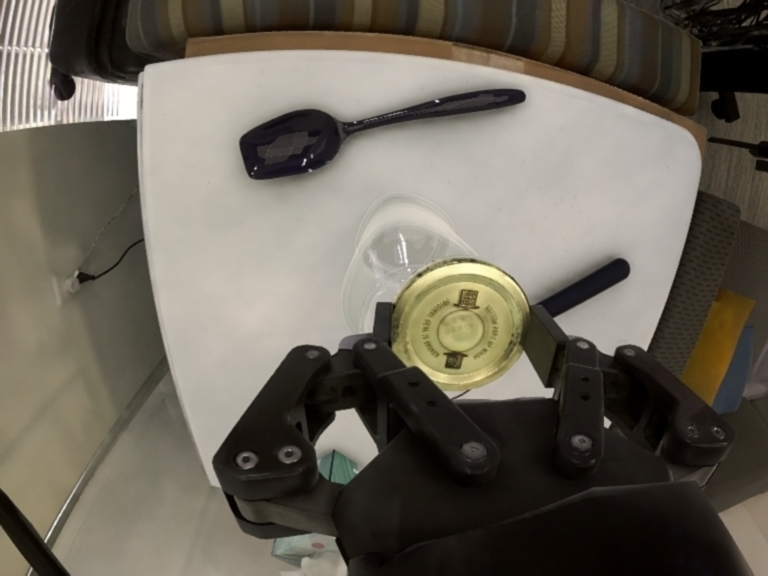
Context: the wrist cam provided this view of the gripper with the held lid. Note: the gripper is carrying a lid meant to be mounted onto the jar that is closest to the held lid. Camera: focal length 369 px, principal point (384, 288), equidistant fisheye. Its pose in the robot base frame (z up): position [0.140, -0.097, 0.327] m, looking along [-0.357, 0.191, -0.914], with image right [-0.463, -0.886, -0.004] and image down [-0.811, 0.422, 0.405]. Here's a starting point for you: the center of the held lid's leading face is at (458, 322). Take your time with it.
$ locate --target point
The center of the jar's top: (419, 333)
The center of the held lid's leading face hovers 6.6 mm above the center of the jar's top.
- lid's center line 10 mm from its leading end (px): (461, 331)
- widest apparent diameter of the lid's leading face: 138 px
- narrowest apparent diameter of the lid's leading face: 123 px
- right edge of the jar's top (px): (478, 317)
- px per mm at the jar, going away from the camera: 1.7
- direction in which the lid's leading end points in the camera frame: [0.03, -0.36, 0.93]
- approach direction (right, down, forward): [0.00, -0.40, 0.91]
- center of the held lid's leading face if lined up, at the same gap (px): (421, 340)
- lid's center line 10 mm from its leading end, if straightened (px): (462, 332)
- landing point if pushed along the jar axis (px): (456, 315)
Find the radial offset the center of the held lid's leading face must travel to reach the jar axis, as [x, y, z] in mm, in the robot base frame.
[-0.8, 19.7, 0.0]
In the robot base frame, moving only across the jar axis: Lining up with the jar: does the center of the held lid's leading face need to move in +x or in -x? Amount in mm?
-x, 0.8 mm
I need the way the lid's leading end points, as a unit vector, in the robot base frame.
[-0.06, 0.00, -1.00]
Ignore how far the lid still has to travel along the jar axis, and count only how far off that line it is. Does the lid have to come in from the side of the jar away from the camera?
No
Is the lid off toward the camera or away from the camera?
toward the camera
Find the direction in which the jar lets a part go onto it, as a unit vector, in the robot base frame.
[0.00, 0.00, -1.00]
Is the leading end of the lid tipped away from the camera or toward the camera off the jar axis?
away
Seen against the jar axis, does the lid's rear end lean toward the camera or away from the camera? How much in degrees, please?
toward, 3.3°
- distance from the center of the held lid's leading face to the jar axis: 19.7 mm
